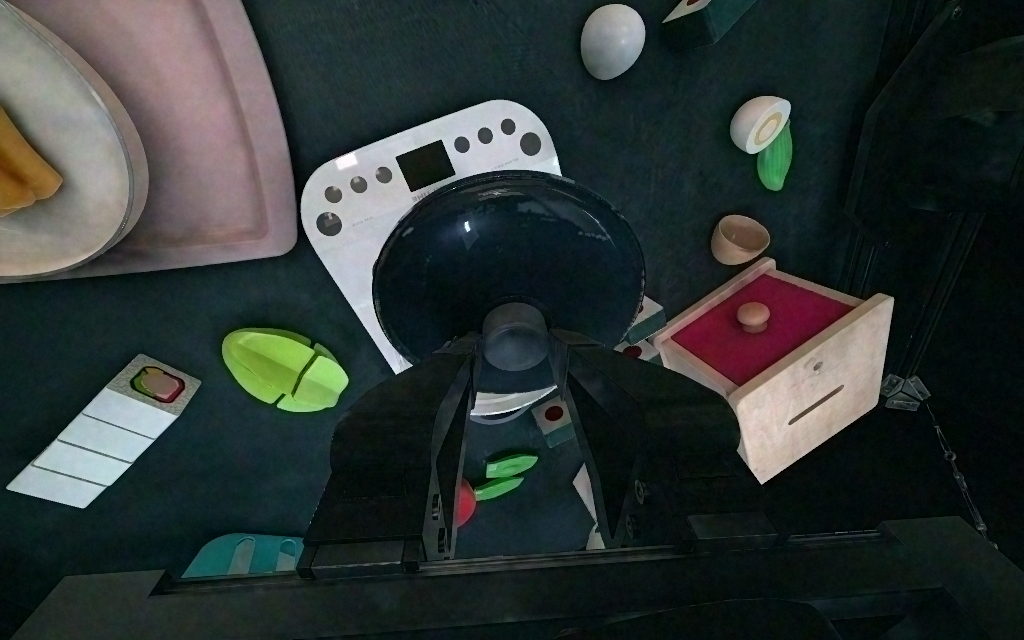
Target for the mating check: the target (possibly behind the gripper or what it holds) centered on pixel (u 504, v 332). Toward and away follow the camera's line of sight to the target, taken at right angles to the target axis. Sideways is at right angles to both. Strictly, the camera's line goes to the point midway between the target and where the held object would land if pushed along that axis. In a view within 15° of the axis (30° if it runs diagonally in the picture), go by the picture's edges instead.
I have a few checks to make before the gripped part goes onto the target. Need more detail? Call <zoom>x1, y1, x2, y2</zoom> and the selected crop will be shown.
<zoom>160, 0, 750, 590</zoom>
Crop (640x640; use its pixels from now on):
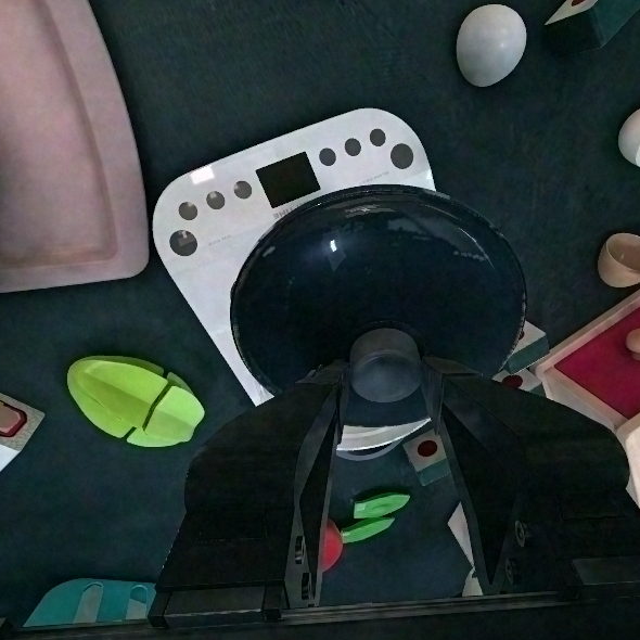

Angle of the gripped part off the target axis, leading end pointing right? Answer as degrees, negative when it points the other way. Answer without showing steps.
+18

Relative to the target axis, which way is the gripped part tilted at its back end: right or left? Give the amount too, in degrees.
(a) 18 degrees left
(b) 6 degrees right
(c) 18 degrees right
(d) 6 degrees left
a

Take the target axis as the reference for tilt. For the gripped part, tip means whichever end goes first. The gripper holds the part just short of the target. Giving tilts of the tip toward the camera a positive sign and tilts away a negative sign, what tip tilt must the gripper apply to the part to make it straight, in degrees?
-5°

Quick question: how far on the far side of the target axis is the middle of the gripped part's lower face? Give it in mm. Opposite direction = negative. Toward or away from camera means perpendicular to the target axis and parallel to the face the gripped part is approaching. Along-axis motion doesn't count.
-29

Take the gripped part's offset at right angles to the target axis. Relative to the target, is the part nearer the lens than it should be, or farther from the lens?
Nearer

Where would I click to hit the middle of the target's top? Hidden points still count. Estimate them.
(373, 360)

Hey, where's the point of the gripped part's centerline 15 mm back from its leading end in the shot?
(383, 351)

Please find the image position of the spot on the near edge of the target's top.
(307, 267)

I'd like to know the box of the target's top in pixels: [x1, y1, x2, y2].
[252, 244, 476, 450]

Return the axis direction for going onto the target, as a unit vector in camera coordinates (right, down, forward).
[-0.31, -0.45, 0.84]

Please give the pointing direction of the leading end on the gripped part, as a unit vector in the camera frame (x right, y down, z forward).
[-0.08, -0.66, 0.75]

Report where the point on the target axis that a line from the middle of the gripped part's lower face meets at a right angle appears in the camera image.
(391, 388)

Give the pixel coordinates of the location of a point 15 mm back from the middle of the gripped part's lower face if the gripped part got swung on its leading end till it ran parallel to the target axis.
(393, 343)

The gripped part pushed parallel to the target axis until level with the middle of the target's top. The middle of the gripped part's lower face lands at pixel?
(363, 304)
